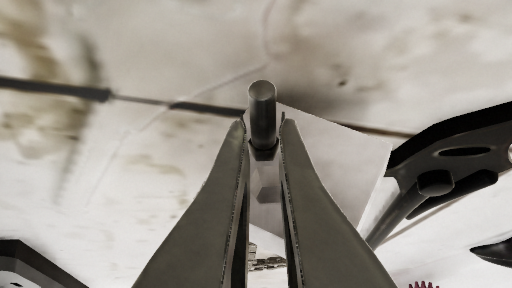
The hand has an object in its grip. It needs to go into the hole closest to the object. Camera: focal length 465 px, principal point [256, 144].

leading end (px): [264, 150]
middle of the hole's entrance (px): [270, 184]
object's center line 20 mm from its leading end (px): [262, 113]
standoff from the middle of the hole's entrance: 15 mm
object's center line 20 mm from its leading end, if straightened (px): [257, 120]
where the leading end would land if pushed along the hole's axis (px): [268, 169]

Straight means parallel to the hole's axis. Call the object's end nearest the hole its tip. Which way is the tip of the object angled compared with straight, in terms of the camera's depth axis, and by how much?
Toward the camera, 6.1°

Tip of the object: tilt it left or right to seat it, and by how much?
Right by 6.0°

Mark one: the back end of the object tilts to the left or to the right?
right

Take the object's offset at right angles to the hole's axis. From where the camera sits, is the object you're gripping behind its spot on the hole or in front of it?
Behind

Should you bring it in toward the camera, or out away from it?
In toward the camera
